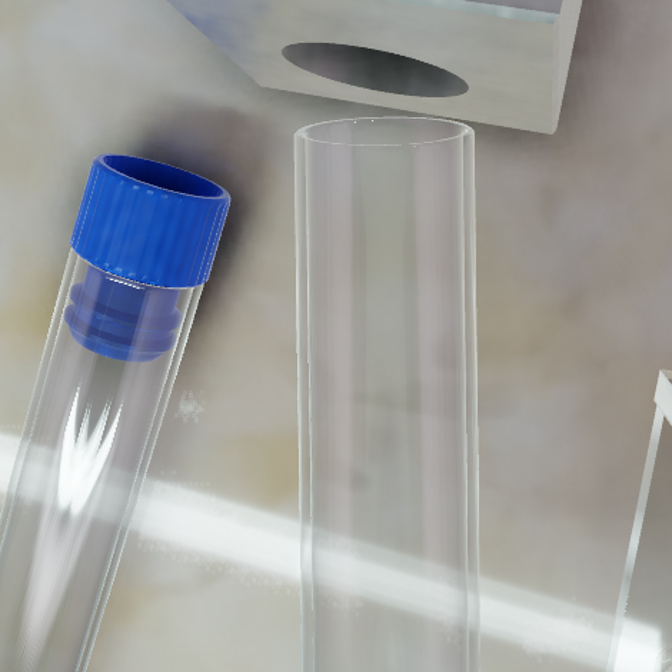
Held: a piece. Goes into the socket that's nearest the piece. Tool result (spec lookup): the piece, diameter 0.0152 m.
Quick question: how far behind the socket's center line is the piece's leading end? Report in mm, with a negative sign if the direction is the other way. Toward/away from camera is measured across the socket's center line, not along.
-4.2

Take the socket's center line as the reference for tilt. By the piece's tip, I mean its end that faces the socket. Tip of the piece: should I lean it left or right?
Right.
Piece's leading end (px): (383, 132)
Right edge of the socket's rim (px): (468, 90)
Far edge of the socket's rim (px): (371, 89)
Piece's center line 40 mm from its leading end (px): (390, 608)
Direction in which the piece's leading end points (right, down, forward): [-0.01, -1.00, 0.03]
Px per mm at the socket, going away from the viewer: 2.4
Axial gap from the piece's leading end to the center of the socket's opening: 5.8 mm
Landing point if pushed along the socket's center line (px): (397, 65)
